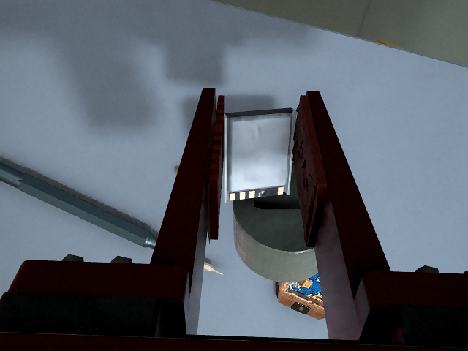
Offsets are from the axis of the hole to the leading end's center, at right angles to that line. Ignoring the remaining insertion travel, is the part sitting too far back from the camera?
No.

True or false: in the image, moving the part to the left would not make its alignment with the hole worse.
False

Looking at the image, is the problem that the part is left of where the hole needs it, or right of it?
It's left of it.

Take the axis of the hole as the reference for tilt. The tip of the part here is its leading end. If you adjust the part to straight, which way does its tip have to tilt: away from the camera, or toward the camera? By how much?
Away from the camera, 22 degrees

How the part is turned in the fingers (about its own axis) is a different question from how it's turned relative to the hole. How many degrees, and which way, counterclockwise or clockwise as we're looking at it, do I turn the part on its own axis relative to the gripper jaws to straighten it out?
16 degrees clockwise

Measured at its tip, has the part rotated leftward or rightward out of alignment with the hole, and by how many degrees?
Rightward, 2°

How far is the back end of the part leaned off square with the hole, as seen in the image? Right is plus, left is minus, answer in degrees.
-2°

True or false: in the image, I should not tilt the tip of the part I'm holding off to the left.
False

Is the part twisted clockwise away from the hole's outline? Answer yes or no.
No

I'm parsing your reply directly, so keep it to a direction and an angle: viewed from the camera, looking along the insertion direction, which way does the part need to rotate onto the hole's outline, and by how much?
clockwise 15°

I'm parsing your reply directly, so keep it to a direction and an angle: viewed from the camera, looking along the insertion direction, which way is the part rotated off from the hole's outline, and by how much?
counterclockwise 15°
